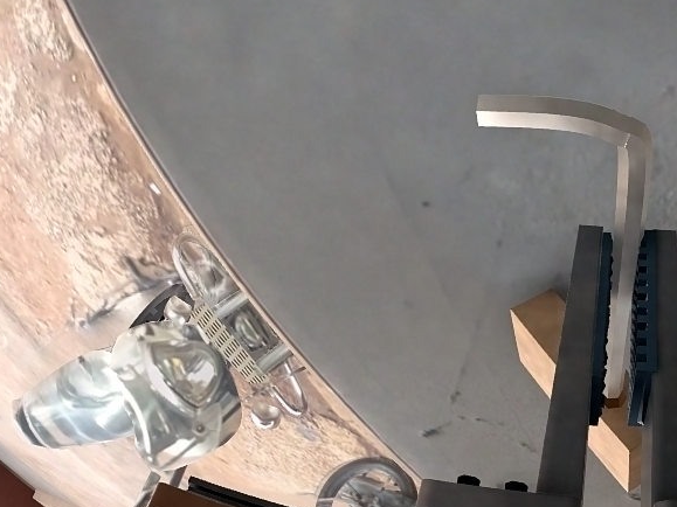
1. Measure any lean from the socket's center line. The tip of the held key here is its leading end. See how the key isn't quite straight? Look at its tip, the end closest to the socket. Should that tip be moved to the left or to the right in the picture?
Right

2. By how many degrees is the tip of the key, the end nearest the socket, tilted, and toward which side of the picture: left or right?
3° to the left

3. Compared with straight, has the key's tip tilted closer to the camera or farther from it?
Farther from the camera.

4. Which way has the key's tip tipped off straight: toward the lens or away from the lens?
Away from the lens, by 4°.
